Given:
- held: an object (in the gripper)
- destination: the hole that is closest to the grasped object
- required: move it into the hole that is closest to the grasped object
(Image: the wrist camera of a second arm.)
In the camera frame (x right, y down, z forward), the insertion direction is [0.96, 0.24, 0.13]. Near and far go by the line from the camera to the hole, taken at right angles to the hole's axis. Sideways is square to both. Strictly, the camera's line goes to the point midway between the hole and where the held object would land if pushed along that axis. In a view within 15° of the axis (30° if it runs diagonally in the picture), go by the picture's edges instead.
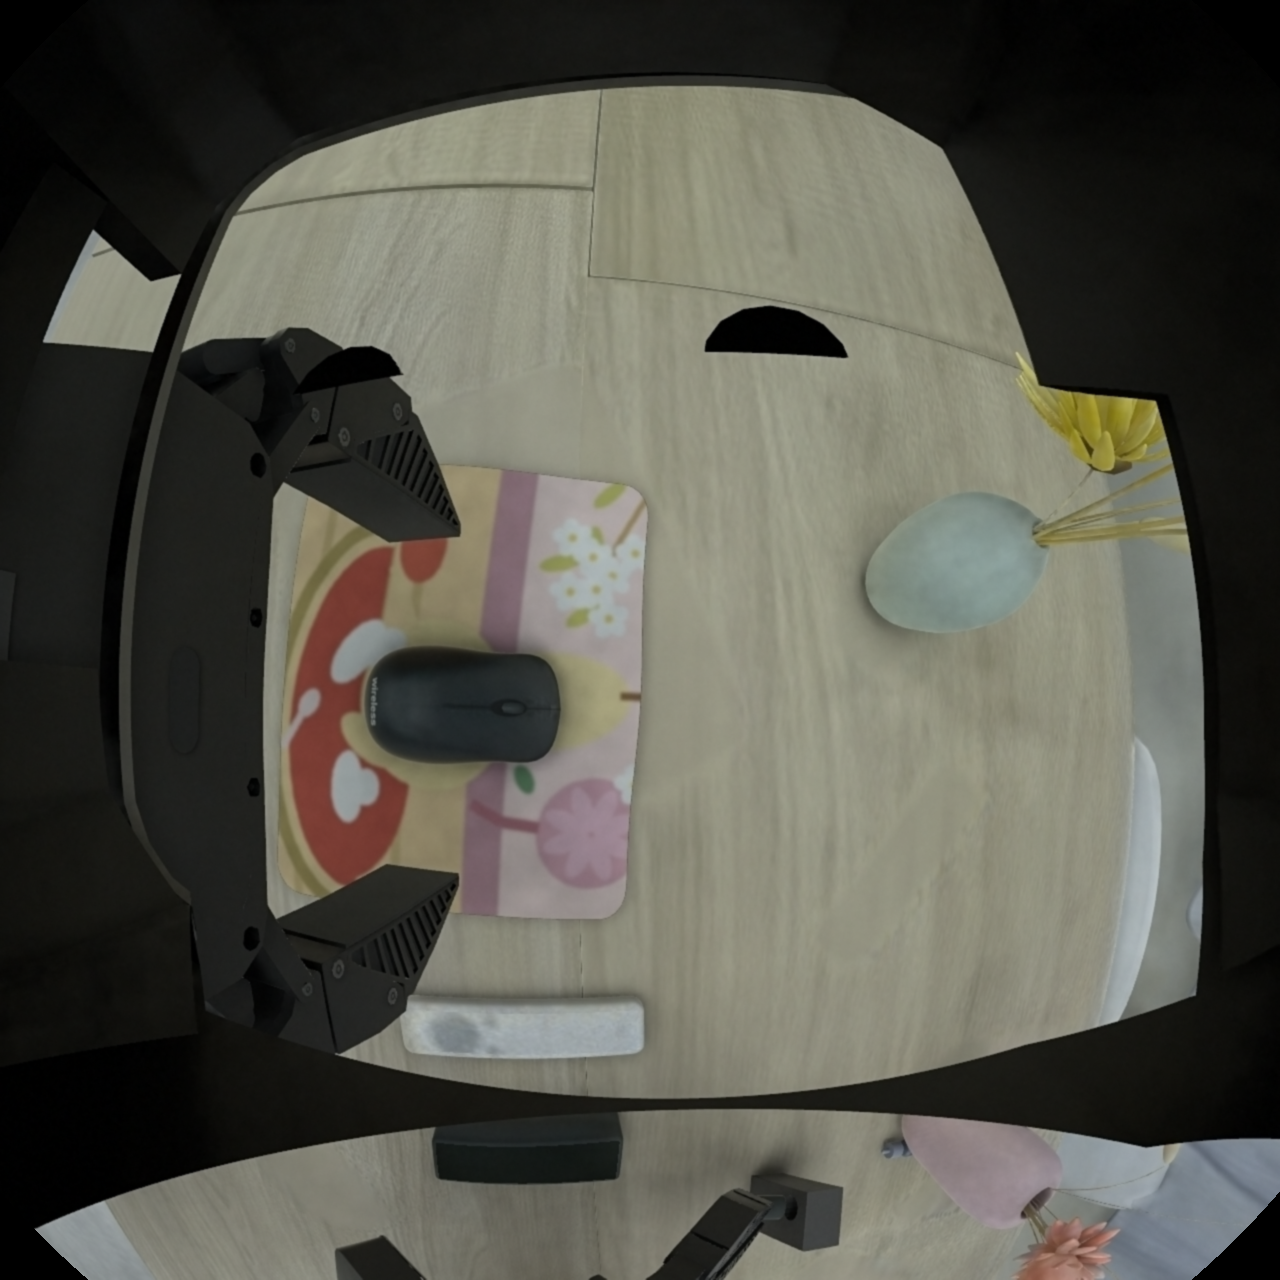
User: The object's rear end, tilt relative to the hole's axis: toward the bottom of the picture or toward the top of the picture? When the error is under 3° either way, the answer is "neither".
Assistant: Up
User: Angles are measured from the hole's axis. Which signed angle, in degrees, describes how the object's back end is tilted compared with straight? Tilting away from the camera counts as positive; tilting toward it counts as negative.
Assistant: +9.3°
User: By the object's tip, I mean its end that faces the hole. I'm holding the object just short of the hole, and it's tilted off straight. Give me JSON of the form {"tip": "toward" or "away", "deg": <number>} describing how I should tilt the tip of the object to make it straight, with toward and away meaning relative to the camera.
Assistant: {"tip": "away", "deg": 9.3}
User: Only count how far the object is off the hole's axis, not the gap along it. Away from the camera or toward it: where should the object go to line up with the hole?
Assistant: Away from it
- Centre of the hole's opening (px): (790, 1207)
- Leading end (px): (782, 1207)
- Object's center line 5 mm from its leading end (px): (774, 1206)
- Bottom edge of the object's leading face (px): (780, 1219)
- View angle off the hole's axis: 61.5°
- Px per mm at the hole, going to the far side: 0.7
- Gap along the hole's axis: 7 mm
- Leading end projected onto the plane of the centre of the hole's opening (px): (792, 1206)
